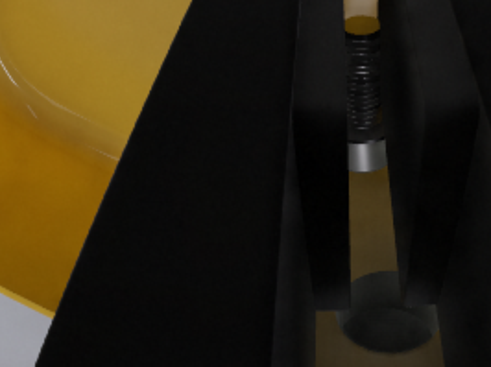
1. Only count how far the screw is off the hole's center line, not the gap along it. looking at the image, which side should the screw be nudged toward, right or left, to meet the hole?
right
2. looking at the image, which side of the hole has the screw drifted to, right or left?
left
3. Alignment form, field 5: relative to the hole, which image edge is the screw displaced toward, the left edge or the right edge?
Left edge
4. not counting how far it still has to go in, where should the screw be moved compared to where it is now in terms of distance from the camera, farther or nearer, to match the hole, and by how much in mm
nearer, 12 mm
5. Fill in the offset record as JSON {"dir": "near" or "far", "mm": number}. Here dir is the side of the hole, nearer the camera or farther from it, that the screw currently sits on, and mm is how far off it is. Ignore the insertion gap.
{"dir": "far", "mm": 12}
